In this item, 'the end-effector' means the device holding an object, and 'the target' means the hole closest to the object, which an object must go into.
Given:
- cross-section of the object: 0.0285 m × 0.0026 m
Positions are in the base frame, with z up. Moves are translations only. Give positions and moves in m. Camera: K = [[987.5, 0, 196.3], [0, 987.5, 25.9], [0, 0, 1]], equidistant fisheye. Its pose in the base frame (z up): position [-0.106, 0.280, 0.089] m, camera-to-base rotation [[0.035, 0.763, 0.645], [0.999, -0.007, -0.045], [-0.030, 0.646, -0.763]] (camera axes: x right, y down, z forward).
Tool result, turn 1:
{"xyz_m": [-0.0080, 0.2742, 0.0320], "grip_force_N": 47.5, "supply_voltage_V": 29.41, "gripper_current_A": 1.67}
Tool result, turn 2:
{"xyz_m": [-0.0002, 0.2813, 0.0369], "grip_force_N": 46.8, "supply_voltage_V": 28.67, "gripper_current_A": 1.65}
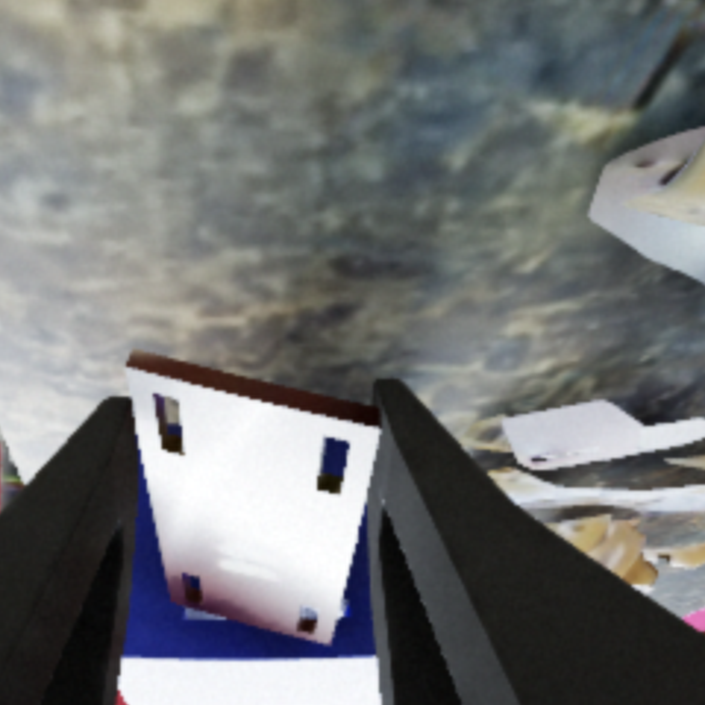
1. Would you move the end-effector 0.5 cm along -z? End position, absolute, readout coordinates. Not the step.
[-0.0002, 0.2813, 0.0319]

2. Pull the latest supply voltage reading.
28.67 V
